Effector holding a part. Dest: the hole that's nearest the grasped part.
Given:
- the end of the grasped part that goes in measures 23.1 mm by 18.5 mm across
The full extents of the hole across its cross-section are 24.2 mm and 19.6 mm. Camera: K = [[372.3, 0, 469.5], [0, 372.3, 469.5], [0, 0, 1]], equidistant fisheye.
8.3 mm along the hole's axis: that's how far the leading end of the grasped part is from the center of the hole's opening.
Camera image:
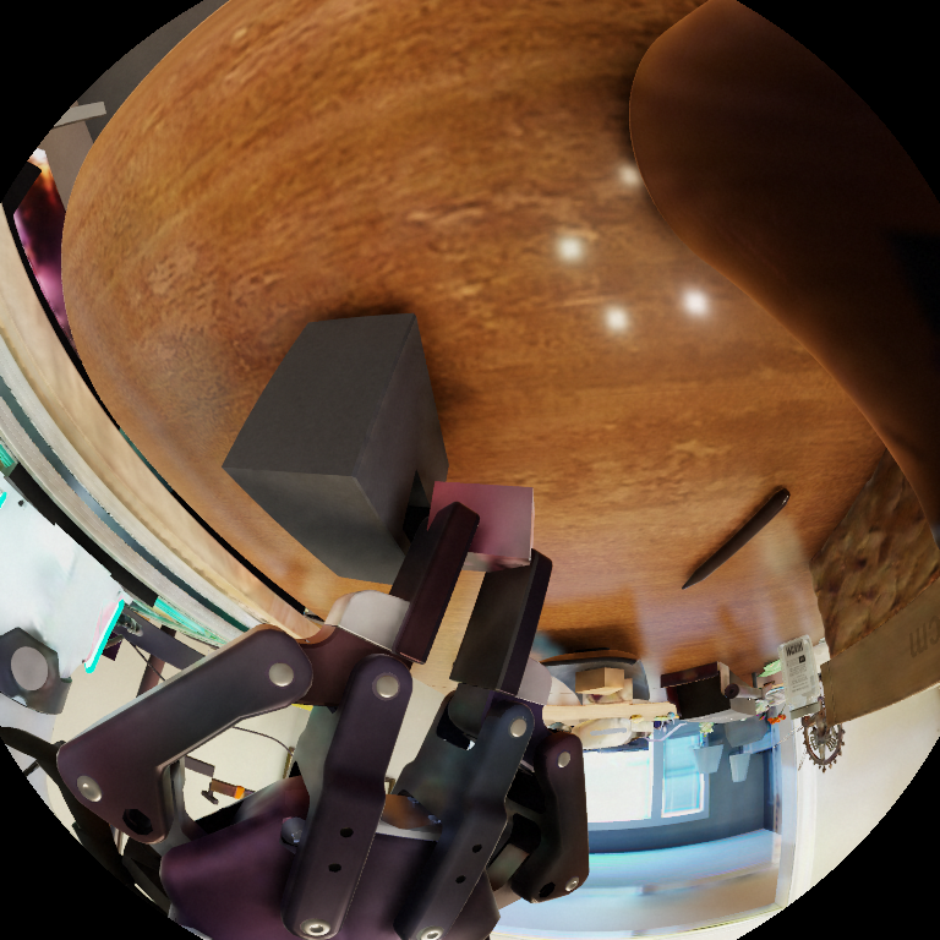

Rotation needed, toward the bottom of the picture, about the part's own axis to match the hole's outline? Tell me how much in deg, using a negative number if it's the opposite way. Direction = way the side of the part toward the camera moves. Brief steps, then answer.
Across its leading end, its midline runs from (433, 558) to (442, 498)
Matched to the hole, that would run from (433, 557) to (443, 500)
So it's rolled about 6° toward the bottom of the picture
So: -6

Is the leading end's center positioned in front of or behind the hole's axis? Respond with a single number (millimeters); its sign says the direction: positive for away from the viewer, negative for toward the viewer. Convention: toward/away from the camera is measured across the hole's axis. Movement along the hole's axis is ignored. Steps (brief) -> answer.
Leading end at (438, 527), hole at (418, 516)
Gap along the axis ≈ 8.3 mm
Pushed straight in, it lands at (410, 525)
Its miss has a component of 7.2 px toward the viewer
Scale that way ≈ 0.92 px/mm
Offset = 7.2 / 0.92 = 7.8 mm
So: -7.8

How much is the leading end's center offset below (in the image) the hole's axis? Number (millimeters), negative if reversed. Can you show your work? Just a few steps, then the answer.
Leading end at (438, 527), hole at (418, 516)
Gap along the axis ≈ 8.3 mm
Pushed straight in, it lands at (410, 525)
Its miss has a component of 9.5 px toward the bottom of the picture
Scale that way ≈ 3.36 px/mm
Offset = 9.5 / 3.36 = 2.8 mm
So: 2.8

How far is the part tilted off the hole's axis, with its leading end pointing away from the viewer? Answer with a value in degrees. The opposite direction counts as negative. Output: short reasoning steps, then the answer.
If it were straight, the part would be seen about 78° from end-on
It's seen about 77° from end-on
Its tail end leans 78 - 77 = 1° toward the viewer, so its leading end points away from the viewer
So: 1

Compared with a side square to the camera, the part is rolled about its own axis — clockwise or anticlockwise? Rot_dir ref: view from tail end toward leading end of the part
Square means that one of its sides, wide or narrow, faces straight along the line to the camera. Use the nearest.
Clockwise
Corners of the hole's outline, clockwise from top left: (416, 468), (430, 507), (420, 560), (402, 528)
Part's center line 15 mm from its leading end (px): (491, 531)
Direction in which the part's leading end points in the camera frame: [-0.99, -0.04, 0.16]
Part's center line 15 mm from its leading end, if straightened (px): (491, 532)
